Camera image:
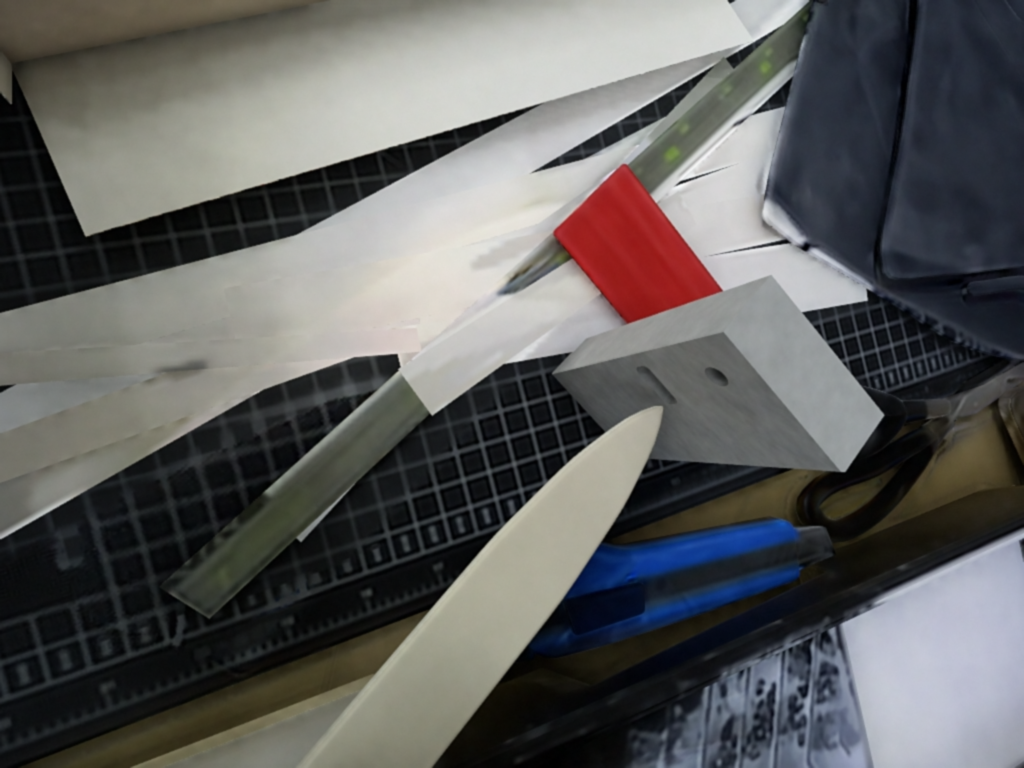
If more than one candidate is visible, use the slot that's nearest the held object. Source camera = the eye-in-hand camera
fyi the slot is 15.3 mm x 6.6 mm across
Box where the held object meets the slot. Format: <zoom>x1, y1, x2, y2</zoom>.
<zoom>540, 320, 740, 520</zoom>
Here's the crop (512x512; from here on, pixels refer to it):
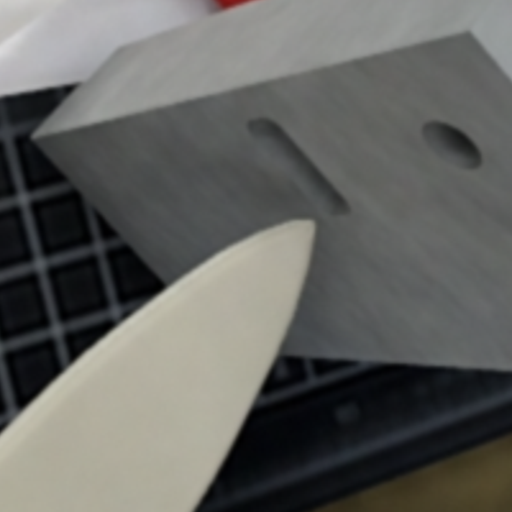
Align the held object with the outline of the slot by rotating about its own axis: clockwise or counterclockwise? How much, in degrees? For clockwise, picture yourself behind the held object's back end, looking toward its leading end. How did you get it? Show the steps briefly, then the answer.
Across its leading end, its midline runs from (299, 212) to (316, 230)
Matched to the slot, that would run from (300, 212) to (316, 230)
So it's rolled about 2° counterclockwise
So: clockwise, 2 deg
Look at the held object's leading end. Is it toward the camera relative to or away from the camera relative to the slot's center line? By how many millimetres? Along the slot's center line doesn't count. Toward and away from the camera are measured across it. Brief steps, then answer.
Leading end at (308, 221), slot at (298, 167)
Gap along the axis ≈ 2.9 mm
Pushed straight in, it lands at (323, 203)
Its miss has a component of 13.0 px away from the camera
Scale that way ≈ 3.76 px/mm
Offset = 13.0 / 3.76 = 3.5 mm
So: away, 3.5 mm
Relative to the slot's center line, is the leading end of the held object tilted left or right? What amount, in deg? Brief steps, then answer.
Leading end at (308, 221)
30 mm back along its center line: (148, 414)
If it were straight, that would be at (145, 413)
The difference has a component of 3.2 px right
At about 9.36 px/mm, that's 3.2 / 9.36 = 0.3 mm
Its back end leans asin(0.3 / 30) = 1° that way, so its leading end points left
So: left, 1 deg
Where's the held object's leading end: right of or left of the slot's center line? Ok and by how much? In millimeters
right, 4.8 mm
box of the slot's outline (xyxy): [247, 117, 350, 215]
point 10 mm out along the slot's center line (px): (245, 229)
